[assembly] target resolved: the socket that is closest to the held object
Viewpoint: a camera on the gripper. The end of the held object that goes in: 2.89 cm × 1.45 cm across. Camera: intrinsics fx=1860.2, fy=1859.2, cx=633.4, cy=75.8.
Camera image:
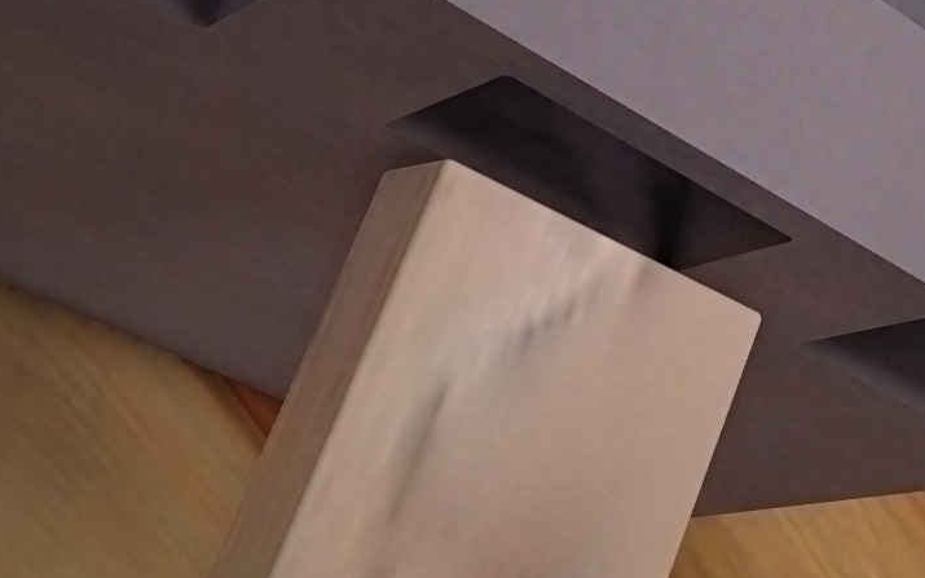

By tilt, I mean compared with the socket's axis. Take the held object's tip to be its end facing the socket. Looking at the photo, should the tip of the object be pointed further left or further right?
It should be pointed further left.
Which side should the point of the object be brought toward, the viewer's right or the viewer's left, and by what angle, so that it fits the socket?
The viewer's left, 9°
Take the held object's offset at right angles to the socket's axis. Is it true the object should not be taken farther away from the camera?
No
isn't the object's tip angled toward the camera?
yes
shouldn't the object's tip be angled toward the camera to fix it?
no
